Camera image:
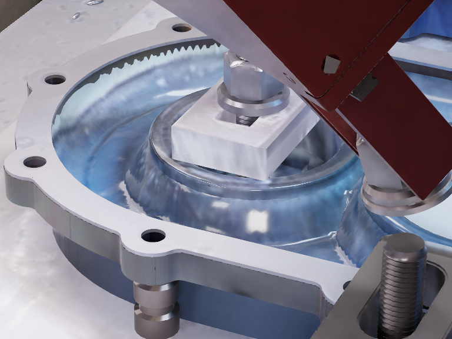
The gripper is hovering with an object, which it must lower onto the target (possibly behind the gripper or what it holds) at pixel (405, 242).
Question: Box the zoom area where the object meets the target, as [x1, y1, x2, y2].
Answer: [322, 130, 452, 260]
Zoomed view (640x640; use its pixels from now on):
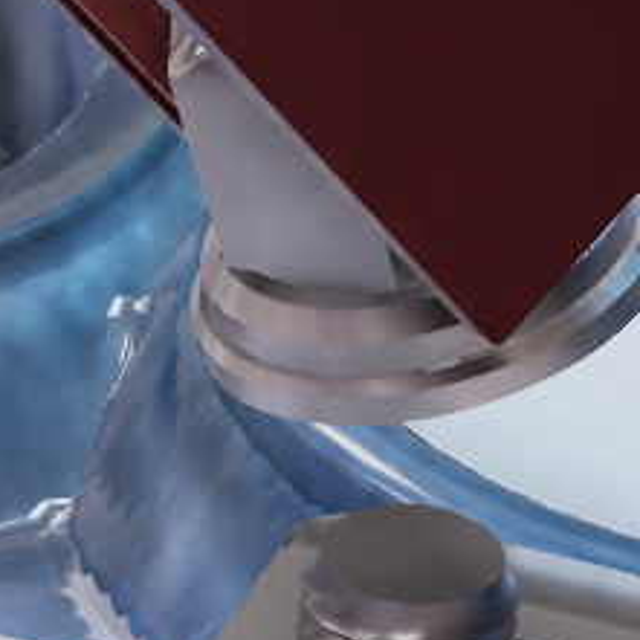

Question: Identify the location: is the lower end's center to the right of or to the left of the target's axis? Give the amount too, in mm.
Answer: 0 mm

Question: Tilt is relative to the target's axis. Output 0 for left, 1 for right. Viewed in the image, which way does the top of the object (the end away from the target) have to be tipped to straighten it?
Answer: 1

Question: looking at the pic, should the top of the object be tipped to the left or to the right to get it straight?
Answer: right

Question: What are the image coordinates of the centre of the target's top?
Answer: (411, 553)

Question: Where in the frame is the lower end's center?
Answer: (433, 284)

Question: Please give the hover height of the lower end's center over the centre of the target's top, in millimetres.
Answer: 21

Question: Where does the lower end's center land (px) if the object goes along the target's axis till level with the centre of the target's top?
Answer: (414, 553)

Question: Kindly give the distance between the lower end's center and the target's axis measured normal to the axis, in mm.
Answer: 0
